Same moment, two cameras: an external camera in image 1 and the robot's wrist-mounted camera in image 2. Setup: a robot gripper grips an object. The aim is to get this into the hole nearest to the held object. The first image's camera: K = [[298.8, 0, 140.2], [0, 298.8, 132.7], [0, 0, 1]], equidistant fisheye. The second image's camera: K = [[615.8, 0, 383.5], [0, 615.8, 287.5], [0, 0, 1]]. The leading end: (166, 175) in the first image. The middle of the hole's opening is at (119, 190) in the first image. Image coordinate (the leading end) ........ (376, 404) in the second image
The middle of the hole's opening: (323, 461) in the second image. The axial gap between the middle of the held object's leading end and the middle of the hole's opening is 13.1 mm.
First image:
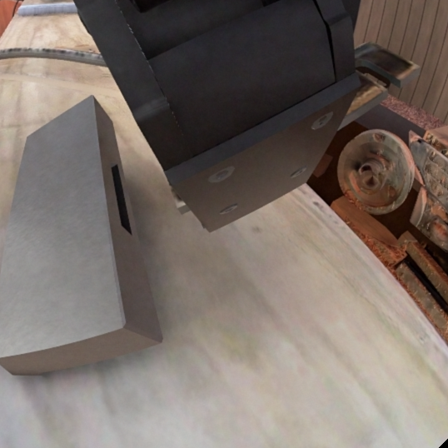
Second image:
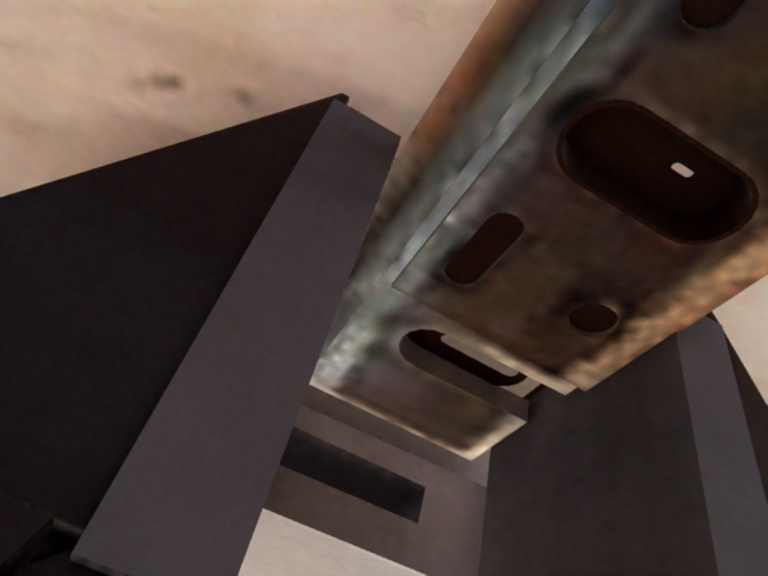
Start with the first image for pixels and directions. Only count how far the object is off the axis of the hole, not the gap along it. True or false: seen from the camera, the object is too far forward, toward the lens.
False
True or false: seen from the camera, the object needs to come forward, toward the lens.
True
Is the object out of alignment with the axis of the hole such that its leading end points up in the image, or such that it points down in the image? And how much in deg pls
3° up
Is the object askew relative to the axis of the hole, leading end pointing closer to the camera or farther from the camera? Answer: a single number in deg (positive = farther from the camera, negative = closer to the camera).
-1
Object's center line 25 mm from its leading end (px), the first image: (250, 133)
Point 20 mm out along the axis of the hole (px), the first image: (184, 154)
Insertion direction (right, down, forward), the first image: [-0.86, 0.50, 0.12]
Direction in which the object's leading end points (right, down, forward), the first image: [-0.88, 0.45, 0.12]
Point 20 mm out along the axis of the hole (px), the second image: (390, 396)
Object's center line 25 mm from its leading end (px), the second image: (501, 279)
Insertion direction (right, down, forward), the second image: [-0.42, 0.54, 0.73]
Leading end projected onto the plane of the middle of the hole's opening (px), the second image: (335, 445)
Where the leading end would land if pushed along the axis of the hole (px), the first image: (124, 198)
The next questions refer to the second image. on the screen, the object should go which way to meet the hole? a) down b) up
a
